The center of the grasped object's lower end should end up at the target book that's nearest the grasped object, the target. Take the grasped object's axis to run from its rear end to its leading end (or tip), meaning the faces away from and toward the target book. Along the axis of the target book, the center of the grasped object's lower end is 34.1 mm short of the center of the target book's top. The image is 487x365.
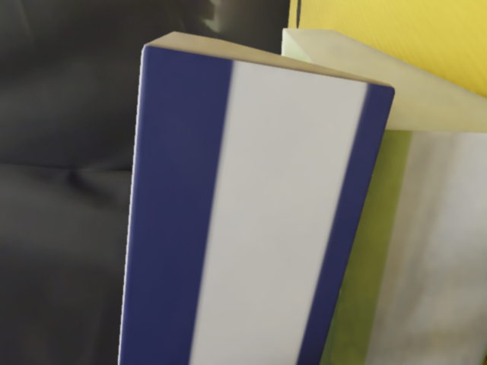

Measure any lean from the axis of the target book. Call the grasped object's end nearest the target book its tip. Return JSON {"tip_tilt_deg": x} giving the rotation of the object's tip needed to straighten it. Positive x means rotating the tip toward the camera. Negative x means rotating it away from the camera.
{"tip_tilt_deg": 12}

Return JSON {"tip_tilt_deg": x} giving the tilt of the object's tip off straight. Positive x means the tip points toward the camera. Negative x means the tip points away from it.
{"tip_tilt_deg": -12}

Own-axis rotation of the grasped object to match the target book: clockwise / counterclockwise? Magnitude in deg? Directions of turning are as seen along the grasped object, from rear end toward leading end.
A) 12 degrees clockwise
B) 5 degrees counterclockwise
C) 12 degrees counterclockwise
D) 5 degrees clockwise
D

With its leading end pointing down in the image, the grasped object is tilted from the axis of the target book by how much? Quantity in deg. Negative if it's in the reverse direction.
4

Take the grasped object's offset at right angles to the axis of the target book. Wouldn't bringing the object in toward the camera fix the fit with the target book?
No

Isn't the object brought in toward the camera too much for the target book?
Yes

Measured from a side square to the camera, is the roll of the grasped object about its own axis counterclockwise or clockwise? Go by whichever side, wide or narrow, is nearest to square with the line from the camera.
clockwise

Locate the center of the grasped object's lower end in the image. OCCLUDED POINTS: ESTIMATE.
(225,210)

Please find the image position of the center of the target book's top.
(288,187)

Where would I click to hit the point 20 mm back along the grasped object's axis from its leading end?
(185,206)

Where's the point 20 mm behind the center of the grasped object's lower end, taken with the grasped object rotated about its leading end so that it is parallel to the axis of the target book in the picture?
(185,208)

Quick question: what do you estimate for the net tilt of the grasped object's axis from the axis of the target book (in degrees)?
13
